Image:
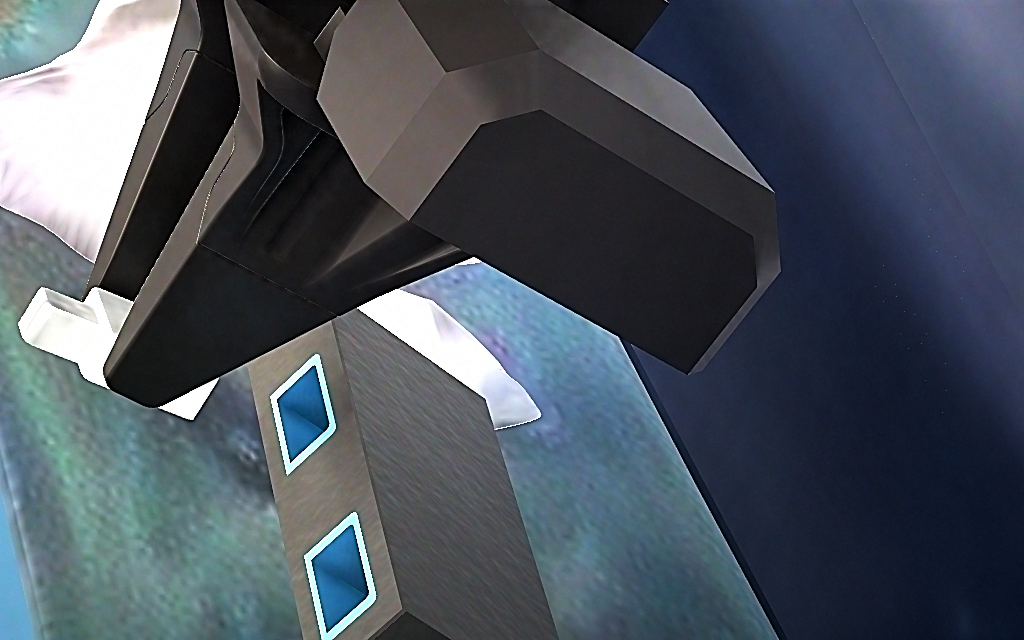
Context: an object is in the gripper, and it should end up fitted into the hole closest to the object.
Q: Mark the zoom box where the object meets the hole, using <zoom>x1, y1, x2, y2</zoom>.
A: <zoom>0, 130, 510, 640</zoom>
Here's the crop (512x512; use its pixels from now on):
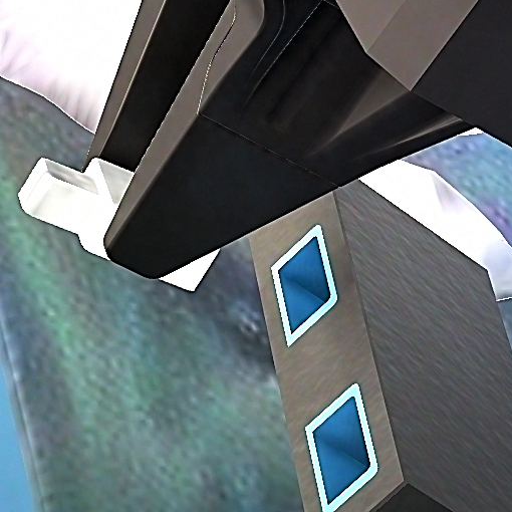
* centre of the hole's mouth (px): (304, 283)
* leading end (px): (199, 245)
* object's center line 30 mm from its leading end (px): (43, 183)
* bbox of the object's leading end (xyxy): [175, 198, 223, 293]
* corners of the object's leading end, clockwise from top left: (202, 198), (223, 250), (196, 293), (175, 239)
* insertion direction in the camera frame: [0.68, 0.50, 0.53]
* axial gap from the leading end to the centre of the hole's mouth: 22 mm
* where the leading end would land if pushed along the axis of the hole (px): (294, 308)
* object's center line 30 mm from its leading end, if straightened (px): (63, 154)
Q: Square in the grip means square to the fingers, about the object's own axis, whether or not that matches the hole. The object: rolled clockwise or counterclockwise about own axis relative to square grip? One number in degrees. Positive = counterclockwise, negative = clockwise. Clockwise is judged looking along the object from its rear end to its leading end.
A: -0.9
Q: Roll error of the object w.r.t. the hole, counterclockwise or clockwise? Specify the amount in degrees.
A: counterclockwise, 7.2°
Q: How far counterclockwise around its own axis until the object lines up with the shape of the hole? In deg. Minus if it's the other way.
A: -7.2
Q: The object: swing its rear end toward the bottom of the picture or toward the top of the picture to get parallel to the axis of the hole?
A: up
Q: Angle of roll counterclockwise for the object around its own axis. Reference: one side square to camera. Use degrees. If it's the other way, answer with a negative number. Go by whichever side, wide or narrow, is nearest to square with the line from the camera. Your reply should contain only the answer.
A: -24.0
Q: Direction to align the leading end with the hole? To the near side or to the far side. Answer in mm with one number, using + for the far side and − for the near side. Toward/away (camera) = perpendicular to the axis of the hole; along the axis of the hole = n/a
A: 2
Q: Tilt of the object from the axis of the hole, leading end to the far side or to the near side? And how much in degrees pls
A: near side, 2.5°
